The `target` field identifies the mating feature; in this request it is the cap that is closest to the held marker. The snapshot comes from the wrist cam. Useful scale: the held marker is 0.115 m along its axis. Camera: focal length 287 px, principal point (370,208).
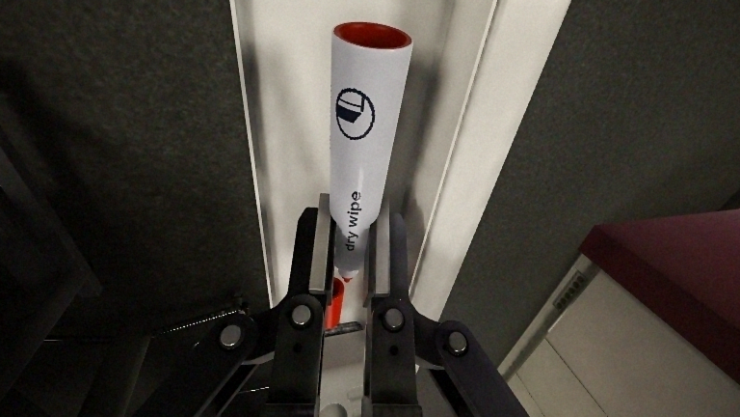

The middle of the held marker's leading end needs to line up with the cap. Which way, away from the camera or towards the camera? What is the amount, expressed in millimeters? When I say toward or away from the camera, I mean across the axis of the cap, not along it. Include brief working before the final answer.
Leading end at (346,281), cap at (329,287)
Gap along the axis ≈ 7.1 mm
Pushed straight in, it lands at (346,290)
Its miss has a component of 3.1 px towards the camera
Scale that way ≈ 1.51 px/mm
Offset = 3.1 / 1.51 = 2.1 mm
=> Away, 2.1 mm
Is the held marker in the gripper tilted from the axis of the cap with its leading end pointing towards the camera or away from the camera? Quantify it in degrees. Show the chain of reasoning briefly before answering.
If it were straight, the held marker would be seen about 41° from end-on
It's seen about 28° from end-on
Its back end leans 41 - 28 = 13° towards the camera, so its leading end points away from the camera
=> Away, 13°
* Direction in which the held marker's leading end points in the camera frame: [-0.11, 0.67, 0.73]
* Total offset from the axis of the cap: 9.1 mm
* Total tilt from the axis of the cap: 12°
